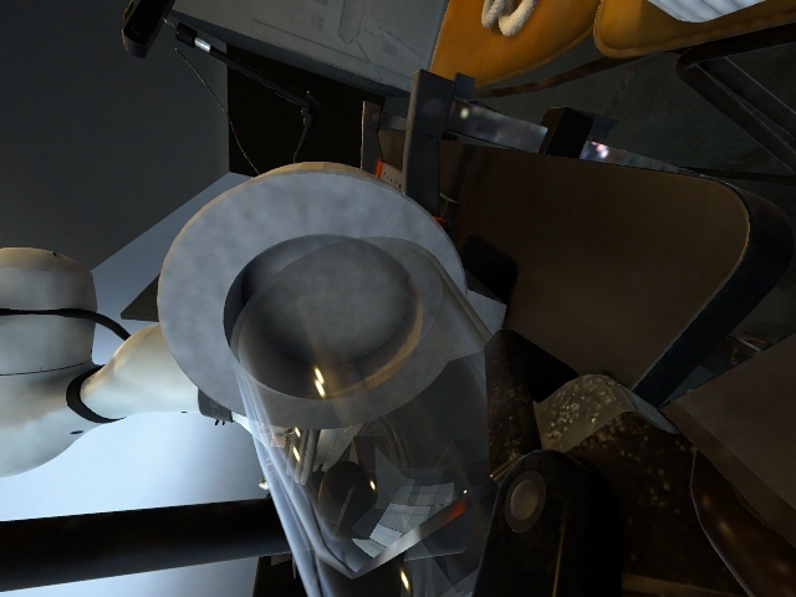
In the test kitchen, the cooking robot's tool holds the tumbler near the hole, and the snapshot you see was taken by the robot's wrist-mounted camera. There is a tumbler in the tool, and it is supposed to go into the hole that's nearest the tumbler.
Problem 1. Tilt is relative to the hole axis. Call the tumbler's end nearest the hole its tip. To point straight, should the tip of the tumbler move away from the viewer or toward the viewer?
away
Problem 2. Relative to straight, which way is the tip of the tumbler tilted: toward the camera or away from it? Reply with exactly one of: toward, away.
toward
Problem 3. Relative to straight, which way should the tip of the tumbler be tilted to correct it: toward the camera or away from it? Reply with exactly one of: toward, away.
away
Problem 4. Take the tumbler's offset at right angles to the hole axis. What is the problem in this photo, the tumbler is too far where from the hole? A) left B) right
B
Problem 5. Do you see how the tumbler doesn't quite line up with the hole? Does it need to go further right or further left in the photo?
It needs to go further left.
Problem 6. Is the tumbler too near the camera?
Yes
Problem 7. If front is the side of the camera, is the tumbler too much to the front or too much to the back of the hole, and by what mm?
Too much to the front, 8 mm.
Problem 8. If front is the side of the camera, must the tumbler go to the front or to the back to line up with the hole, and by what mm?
To the back, 8 mm.
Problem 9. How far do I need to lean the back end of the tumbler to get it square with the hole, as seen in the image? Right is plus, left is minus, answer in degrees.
-16°
